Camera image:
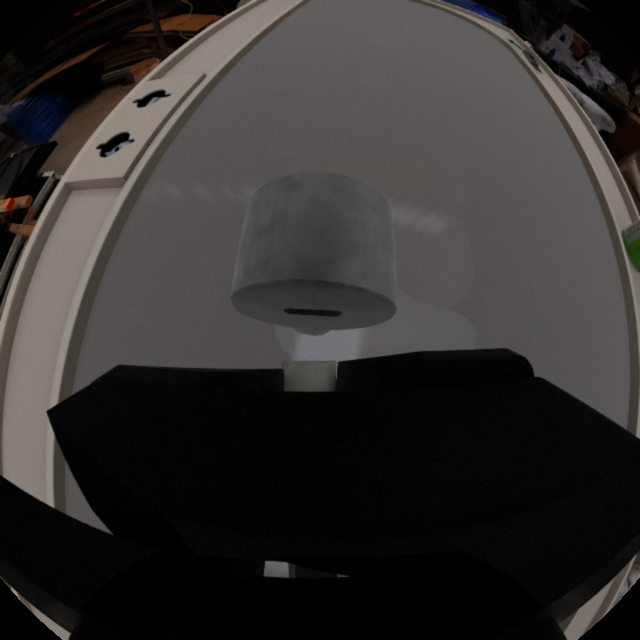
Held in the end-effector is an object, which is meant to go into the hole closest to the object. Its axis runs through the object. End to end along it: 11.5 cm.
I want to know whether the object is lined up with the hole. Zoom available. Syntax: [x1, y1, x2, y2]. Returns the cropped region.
[260, 270, 400, 410]
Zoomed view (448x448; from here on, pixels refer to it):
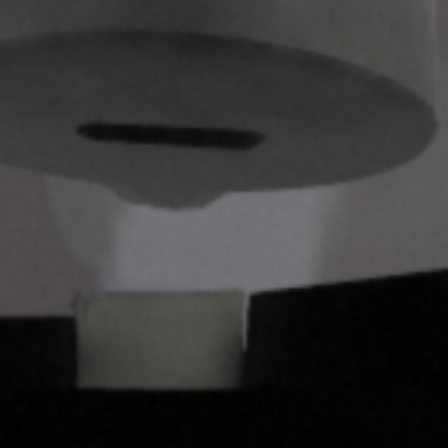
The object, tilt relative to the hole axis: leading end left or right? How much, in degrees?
4 degrees left
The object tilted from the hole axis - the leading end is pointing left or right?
Left
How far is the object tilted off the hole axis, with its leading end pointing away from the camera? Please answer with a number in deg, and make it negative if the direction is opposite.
13
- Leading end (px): (158, 289)
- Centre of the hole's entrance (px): (170, 135)
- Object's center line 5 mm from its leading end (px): (158, 326)
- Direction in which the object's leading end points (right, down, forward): [-0.02, -0.89, 0.45]
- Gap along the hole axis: 20.4 mm
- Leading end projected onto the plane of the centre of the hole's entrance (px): (167, 136)
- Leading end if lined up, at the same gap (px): (160, 289)
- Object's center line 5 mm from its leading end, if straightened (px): (155, 327)
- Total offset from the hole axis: 0.5 mm
